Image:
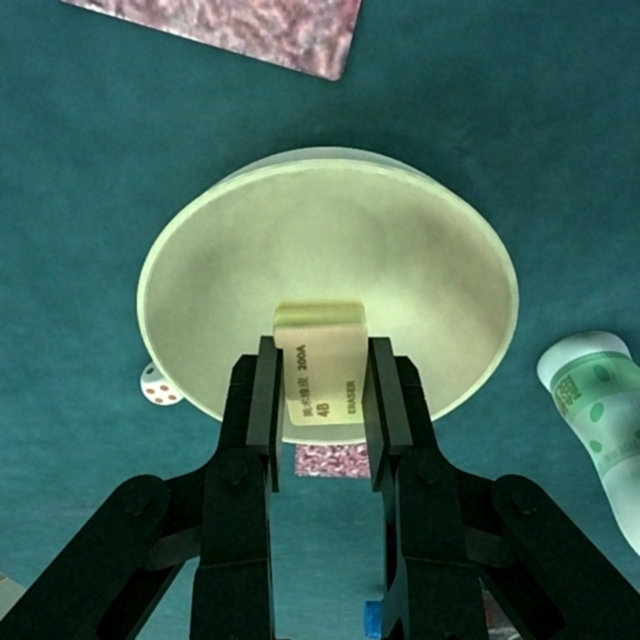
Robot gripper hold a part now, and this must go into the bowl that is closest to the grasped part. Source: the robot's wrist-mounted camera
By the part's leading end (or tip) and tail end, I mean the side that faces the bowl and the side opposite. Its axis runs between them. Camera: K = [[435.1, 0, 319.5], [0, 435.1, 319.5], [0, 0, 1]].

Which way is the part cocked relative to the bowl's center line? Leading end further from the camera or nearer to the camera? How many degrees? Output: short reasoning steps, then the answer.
If it were straight, the part would be seen about 45° from end-on
It's seen about 44° from end-on
Its tail end leans 45 - 44 = 1° nearer to the camera, so its leading end points further from the camera
Answer: 1 deg further

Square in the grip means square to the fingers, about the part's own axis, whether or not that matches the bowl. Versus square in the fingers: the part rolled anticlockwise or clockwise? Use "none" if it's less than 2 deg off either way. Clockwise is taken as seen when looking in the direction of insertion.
Anticlockwise

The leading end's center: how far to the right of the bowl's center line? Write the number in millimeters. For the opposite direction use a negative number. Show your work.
Leading end at (324, 350), bowl at (326, 342)
Gap along the axis ≈ 2.2 mm
Pushed straight in, it lands at (324, 345)
Its miss has a component of 2.7 px to the left
Scale that way ≈ 3.16 px/mm
Offset = 2.7 / 3.16 = 0.9 mm
Answer: -0.9

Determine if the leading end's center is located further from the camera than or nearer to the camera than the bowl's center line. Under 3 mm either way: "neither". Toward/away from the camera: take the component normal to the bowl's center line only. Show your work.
Leading end at (324, 350), bowl at (326, 342)
Gap along the axis ≈ 2.2 mm
Pushed straight in, it lands at (324, 345)
Its miss has a component of 3.0 px further from the camera
Scale that way ≈ 2.26 px/mm
Offset = 3.0 / 2.26 = 1.3 mm
Answer: neither

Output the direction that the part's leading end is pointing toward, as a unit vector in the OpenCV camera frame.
[-0.01, -0.64, 0.77]

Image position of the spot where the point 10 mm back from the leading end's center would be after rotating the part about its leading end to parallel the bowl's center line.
(324, 374)
